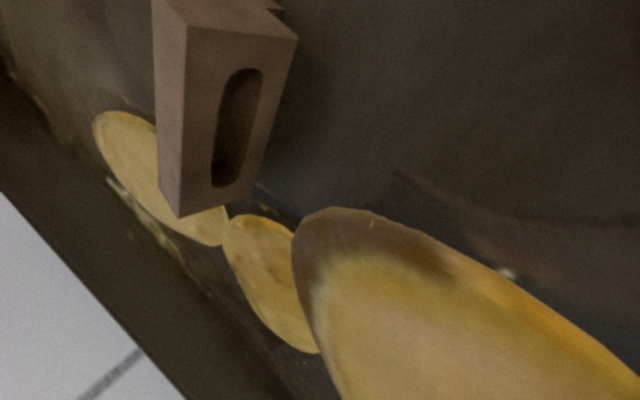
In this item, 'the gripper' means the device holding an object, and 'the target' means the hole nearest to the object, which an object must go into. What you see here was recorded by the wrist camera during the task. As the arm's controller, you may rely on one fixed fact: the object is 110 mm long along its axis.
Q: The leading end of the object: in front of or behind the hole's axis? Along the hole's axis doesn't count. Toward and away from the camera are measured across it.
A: Behind

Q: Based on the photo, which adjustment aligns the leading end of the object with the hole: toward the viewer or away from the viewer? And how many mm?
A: 5.6 mm toward

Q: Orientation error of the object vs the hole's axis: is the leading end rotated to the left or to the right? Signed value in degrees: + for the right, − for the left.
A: 2
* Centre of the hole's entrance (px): (233, 137)
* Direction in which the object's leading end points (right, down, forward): [-0.58, -0.72, 0.38]
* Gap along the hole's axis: 33.5 mm
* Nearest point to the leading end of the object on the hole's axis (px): (298, 218)
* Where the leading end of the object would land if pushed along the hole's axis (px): (240, 147)
